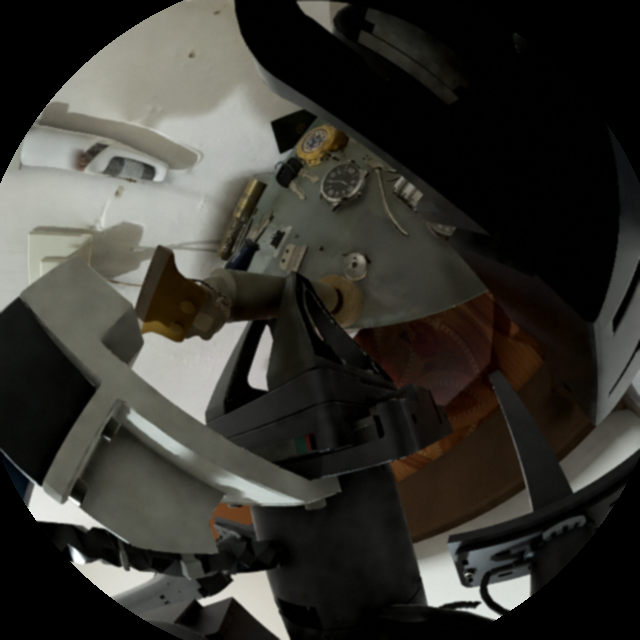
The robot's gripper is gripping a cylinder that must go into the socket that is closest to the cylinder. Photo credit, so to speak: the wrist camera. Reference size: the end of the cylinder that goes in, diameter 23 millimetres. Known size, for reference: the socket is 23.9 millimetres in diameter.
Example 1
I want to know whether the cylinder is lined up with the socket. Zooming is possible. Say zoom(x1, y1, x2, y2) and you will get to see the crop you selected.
zoom(230, 210, 390, 370)
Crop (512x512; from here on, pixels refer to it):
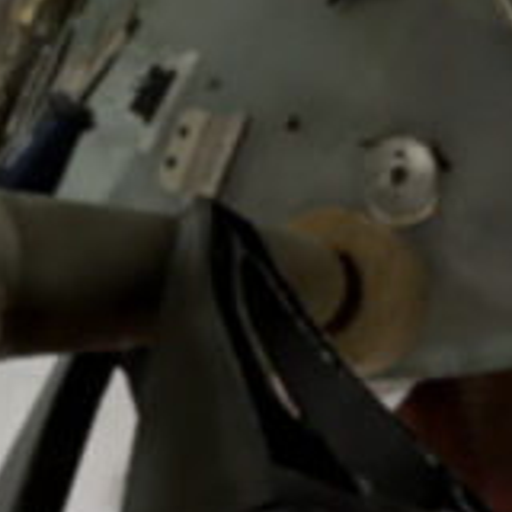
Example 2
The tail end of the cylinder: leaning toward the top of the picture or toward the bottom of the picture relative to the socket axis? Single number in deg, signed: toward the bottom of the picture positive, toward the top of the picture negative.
4
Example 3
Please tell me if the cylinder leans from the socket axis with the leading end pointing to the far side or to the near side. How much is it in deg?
8° to the far side
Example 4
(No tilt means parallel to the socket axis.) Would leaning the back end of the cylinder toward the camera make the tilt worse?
Yes
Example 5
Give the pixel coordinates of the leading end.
(310, 283)
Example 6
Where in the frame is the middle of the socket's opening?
(319, 291)
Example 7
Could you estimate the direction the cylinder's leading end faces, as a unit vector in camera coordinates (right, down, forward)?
[0.45, -0.07, 0.89]
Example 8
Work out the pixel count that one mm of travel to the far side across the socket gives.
3.4
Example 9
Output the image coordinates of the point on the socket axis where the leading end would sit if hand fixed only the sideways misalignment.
(314, 290)
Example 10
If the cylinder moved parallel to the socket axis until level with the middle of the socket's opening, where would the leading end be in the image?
(315, 284)
